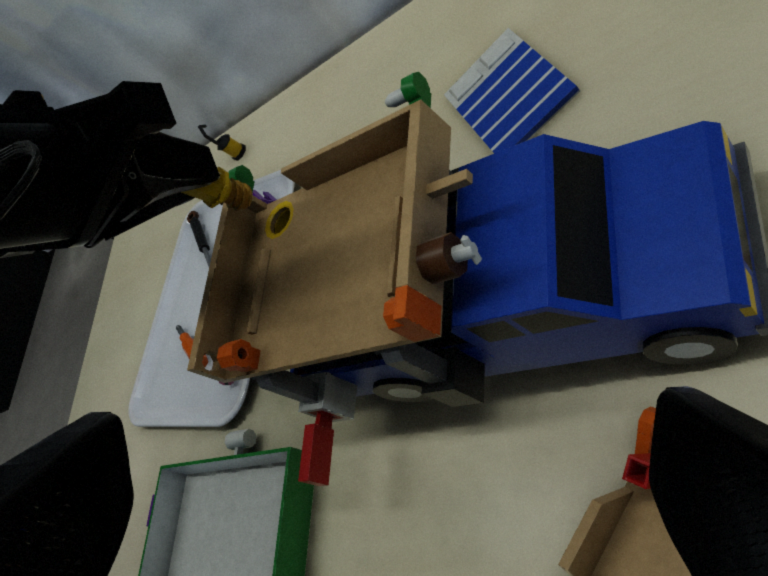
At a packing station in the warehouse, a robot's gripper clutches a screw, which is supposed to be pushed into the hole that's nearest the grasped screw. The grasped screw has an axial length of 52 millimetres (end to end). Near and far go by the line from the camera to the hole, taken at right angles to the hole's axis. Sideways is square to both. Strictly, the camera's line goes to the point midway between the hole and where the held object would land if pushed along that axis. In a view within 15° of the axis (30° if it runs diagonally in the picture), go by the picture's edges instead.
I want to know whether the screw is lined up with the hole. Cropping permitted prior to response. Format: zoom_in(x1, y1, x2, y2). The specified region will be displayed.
zoom_in(160, 150, 300, 290)
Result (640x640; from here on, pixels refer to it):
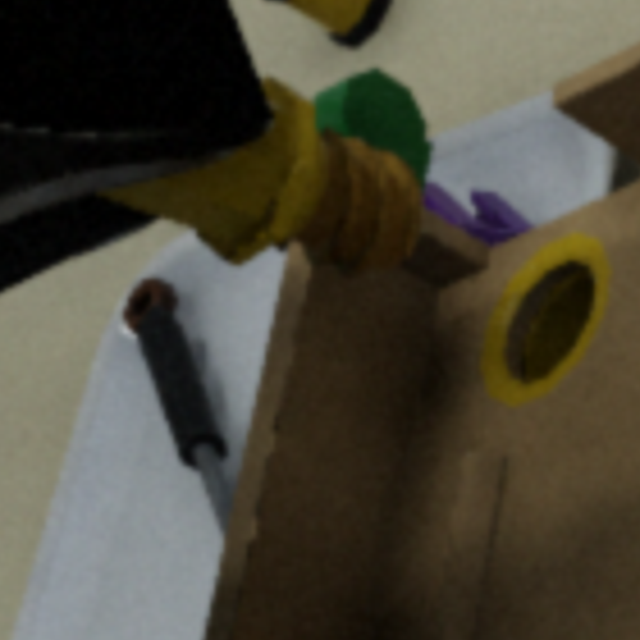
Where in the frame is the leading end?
[394, 224]
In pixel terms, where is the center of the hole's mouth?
[544, 319]
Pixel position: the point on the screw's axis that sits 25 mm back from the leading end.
[239, 165]
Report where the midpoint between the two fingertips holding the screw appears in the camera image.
[180, 94]
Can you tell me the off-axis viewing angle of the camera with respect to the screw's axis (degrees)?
59°
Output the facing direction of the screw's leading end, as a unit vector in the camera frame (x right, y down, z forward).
[0.68, 0.22, 0.70]
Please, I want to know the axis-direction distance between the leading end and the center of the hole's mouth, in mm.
26.5 mm
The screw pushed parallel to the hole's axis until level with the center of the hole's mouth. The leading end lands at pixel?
[537, 308]
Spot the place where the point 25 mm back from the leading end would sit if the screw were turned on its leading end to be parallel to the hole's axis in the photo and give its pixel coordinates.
[247, 137]
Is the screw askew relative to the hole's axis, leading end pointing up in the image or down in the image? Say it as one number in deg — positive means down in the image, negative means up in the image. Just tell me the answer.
-8
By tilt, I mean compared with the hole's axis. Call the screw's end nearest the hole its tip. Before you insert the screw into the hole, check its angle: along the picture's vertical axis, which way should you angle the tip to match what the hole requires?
Down
